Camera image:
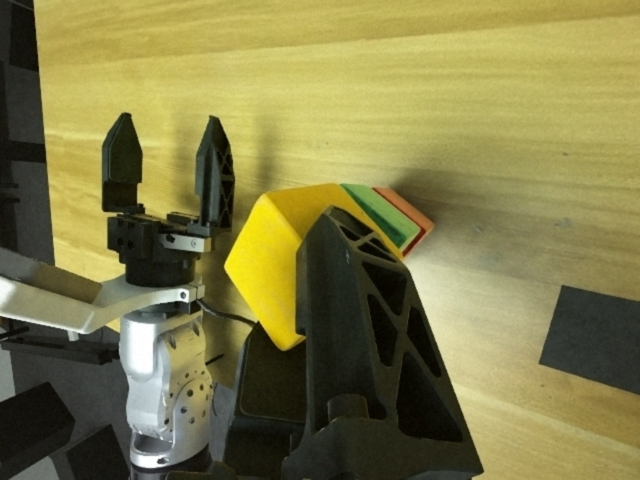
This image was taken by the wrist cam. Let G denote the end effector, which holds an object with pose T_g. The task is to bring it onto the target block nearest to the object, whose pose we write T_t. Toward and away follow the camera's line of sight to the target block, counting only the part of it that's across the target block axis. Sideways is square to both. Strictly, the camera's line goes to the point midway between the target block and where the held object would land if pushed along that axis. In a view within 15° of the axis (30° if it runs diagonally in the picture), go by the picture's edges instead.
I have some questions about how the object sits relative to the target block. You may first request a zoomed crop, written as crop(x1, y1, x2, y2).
crop(210, 110, 450, 350)
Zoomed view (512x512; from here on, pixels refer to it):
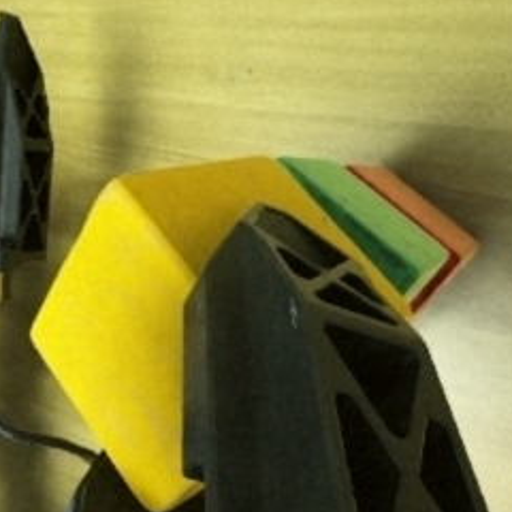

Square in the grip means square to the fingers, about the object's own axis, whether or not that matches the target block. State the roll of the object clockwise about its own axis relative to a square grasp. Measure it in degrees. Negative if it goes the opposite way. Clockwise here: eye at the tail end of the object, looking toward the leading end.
5.0

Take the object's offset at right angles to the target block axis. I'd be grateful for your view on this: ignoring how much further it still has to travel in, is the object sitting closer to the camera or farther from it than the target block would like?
closer
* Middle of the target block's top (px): (289, 283)
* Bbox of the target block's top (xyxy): [179, 152, 422, 410]

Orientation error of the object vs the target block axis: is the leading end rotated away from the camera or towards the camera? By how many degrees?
Towards, 13.8°
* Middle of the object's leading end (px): (282, 295)

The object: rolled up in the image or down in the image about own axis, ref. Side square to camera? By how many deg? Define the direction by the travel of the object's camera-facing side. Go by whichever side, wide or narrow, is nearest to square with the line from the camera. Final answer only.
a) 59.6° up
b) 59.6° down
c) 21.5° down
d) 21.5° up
d
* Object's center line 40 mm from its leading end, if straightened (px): (174, 339)
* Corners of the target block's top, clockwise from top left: (274, 152), (422, 273), (305, 410), (179, 291)
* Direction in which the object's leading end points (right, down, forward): [0.63, -0.22, 0.74]
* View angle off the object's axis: 38.7°

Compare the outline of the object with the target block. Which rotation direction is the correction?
Counterclockwise
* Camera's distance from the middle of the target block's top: 14.5 cm
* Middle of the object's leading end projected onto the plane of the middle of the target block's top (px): (307, 285)
